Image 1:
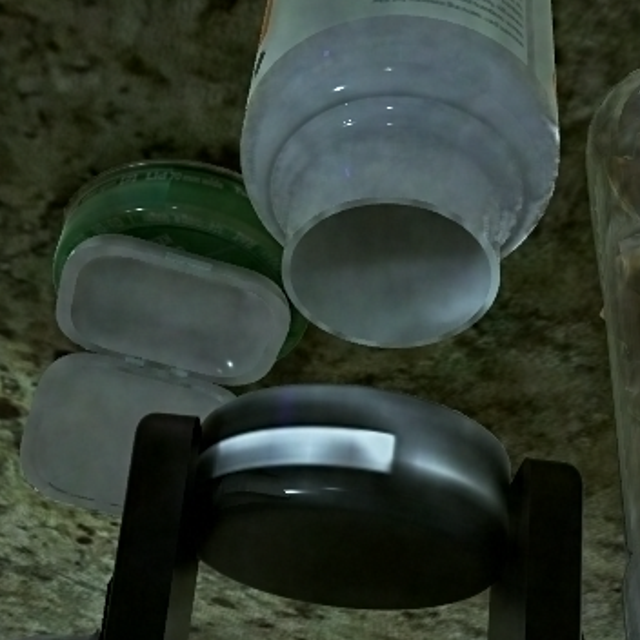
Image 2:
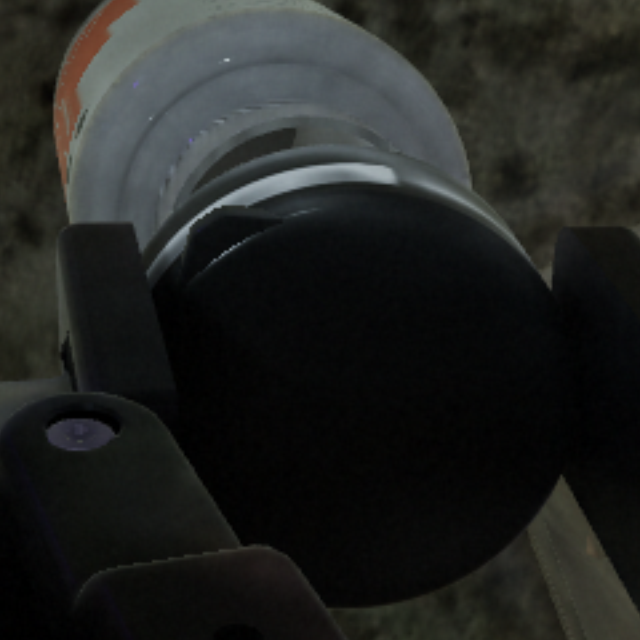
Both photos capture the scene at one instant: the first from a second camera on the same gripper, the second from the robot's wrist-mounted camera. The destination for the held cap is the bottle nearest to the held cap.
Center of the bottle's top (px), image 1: (389, 278)
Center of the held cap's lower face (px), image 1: (352, 457)
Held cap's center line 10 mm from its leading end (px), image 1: (344, 529)
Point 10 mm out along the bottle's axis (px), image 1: (385, 331)
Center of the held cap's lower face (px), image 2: (327, 343)
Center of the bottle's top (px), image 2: (304, 256)
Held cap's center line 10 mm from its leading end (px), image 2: (345, 392)
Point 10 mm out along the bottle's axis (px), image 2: (319, 278)
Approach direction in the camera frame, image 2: [-0.01, -0.10, 1.00]
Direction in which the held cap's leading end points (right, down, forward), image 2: [0.01, -0.25, 0.97]
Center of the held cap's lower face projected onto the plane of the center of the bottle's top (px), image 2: (276, 262)
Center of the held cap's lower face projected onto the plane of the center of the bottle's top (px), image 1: (368, 279)

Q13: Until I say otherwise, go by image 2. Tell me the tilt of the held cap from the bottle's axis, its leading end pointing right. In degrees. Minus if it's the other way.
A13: 1

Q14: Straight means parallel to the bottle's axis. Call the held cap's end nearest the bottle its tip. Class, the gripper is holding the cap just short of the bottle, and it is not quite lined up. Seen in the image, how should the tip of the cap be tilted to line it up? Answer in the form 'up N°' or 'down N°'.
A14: down 9°

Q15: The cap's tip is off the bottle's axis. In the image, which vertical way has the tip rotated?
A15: Up

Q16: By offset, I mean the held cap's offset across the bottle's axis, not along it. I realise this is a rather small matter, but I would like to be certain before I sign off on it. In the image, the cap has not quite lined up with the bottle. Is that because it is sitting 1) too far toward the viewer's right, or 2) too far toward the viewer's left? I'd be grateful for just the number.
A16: 2
